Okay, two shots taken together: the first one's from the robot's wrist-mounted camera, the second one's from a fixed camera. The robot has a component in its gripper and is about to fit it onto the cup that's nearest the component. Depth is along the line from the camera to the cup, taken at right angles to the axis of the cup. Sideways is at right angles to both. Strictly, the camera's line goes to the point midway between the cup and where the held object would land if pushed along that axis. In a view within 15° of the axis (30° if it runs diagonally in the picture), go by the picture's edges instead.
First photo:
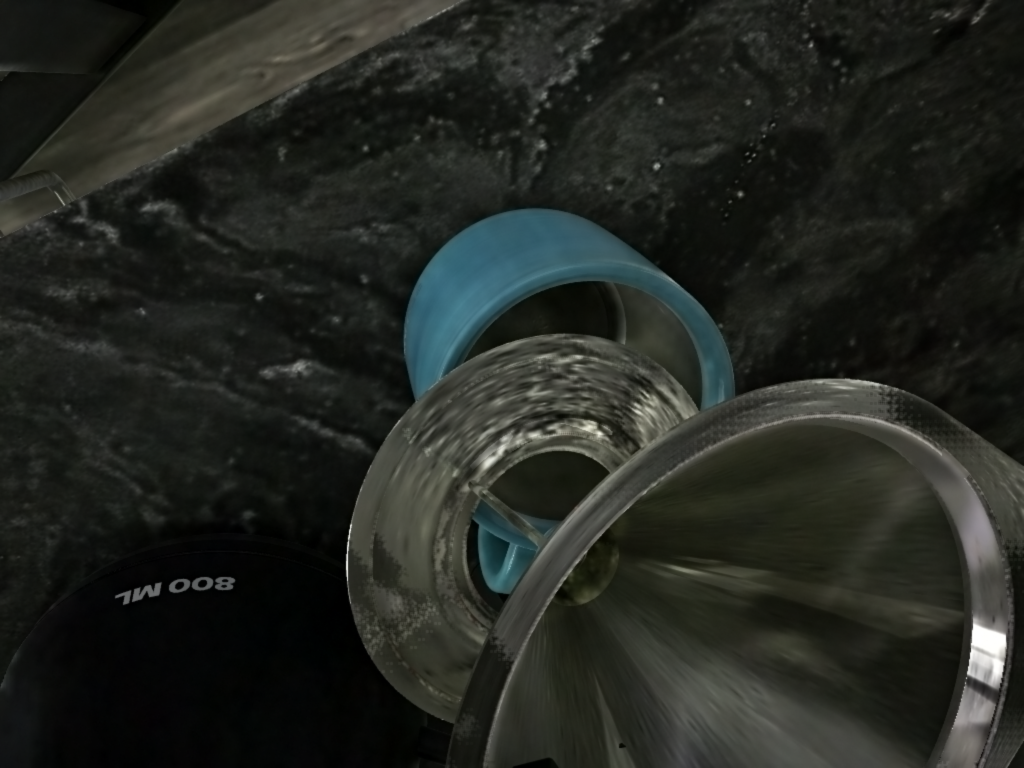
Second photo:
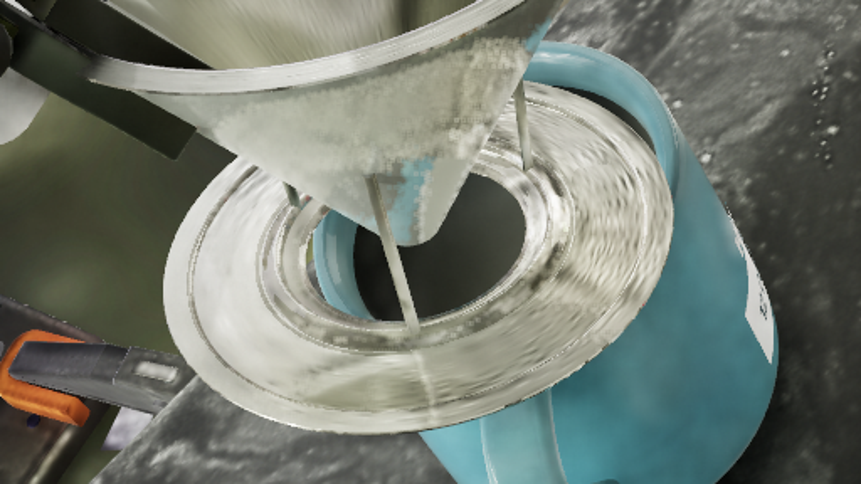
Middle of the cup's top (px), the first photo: (587,418)
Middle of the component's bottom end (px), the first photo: (548,536)
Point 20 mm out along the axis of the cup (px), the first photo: (609,449)
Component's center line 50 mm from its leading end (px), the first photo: (666,628)
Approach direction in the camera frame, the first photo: [-0.18, -0.34, 0.92]
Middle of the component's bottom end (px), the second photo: (415,244)
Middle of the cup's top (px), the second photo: (488,191)
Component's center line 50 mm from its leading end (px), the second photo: (360,35)
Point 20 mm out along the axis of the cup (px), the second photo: (452,134)
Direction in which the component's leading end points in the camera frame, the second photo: [0.19, 0.73, 0.66]
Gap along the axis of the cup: 20 mm
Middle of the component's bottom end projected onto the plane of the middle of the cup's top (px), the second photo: (454,298)
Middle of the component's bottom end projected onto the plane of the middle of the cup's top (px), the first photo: (532,497)
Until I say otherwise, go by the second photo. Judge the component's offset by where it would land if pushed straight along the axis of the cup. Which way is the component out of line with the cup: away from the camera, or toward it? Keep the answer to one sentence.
It is out of line toward the camera.
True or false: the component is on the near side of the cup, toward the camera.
True
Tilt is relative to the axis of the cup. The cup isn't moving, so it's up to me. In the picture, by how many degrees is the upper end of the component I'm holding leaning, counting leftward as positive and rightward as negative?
-15°
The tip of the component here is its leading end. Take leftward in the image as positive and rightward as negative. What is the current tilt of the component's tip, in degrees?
15°
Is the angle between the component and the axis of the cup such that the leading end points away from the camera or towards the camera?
Towards
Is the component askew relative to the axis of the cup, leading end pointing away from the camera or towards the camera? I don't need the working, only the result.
Towards
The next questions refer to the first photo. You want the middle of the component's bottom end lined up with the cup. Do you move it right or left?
Right
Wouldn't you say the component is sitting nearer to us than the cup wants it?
No
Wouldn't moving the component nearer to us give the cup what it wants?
Yes
